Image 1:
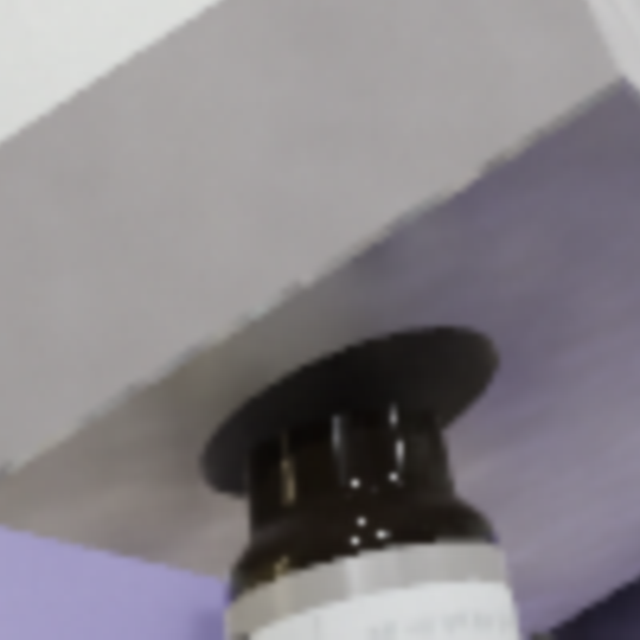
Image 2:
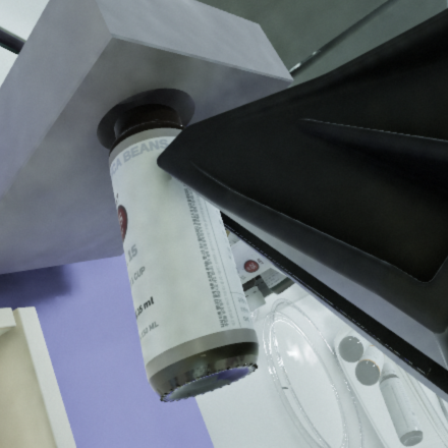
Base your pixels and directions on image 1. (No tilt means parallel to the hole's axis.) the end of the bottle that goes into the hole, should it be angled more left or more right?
left

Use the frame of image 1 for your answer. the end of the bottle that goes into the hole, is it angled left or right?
right

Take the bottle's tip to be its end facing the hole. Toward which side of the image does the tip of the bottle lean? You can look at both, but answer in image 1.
Right

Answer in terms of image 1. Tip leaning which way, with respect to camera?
Toward the camera.

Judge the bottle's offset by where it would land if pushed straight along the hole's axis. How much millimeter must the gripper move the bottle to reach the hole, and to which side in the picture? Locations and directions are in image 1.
2 mm to the right

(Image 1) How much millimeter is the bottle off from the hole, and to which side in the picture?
2 mm to the left
